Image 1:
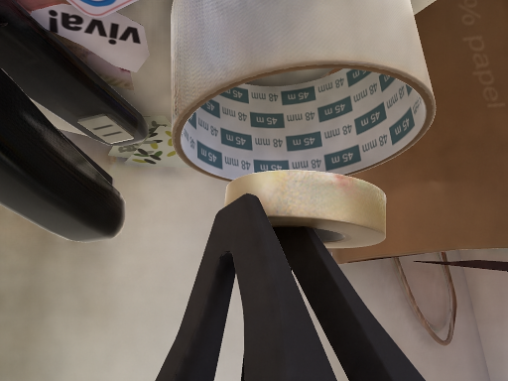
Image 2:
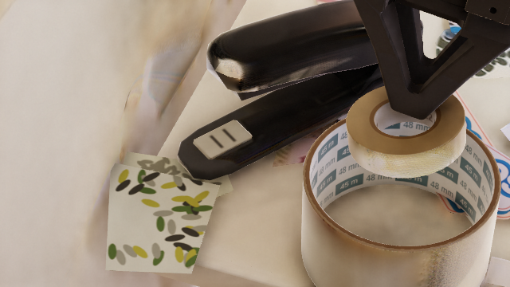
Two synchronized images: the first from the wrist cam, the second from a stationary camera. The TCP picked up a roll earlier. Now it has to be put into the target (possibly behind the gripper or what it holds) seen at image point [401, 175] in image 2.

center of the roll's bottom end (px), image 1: [304, 195]
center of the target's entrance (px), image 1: [300, 141]
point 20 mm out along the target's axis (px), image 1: [307, 200]
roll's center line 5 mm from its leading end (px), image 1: [303, 211]
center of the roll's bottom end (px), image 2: [407, 141]
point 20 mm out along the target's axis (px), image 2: [405, 141]
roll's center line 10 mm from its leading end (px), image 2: [405, 121]
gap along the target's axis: 18.6 mm
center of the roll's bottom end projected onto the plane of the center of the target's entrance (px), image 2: [403, 172]
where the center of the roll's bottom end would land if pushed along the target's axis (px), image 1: [297, 139]

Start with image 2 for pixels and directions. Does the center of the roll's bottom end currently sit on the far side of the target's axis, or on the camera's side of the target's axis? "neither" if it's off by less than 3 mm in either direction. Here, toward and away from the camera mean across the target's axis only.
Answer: neither

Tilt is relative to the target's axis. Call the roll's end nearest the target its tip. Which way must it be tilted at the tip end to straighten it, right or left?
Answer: left

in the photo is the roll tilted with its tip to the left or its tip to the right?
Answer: right

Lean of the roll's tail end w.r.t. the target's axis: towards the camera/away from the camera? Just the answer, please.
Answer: away
